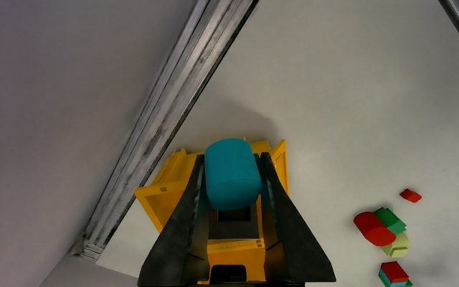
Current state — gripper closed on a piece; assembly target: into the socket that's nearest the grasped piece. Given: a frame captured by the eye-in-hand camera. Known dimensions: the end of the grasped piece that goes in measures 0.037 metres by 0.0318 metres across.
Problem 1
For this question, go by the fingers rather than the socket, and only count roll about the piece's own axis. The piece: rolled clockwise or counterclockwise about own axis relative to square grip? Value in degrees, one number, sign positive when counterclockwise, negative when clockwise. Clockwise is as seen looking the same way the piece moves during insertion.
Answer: +8.7
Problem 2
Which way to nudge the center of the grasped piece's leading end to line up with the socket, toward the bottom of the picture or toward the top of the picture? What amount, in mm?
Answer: 1.8 mm up
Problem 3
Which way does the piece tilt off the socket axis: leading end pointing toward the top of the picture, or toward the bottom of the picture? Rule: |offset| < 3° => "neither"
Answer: down
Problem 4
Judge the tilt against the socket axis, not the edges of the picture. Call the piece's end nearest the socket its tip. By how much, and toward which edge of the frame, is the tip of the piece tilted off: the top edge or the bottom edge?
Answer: 5.7° toward the bottom edge
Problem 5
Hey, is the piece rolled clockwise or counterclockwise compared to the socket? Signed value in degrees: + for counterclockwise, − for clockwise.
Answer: +8.7
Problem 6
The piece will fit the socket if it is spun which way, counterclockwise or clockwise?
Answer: clockwise
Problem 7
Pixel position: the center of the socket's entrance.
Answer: (233, 205)
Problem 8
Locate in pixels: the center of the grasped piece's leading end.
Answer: (232, 192)
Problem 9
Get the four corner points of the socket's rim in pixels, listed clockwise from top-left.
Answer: (217, 191), (249, 190), (251, 220), (217, 221)
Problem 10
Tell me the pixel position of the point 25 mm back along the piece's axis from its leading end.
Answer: (231, 181)
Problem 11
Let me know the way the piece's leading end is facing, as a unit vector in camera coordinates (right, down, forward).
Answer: [0.03, 0.60, 0.80]
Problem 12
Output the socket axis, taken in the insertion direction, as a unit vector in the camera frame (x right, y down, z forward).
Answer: [0.04, 0.52, 0.85]
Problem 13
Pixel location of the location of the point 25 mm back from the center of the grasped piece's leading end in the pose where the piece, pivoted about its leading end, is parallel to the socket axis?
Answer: (231, 184)
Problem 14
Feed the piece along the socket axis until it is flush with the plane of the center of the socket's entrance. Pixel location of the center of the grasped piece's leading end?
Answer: (233, 206)
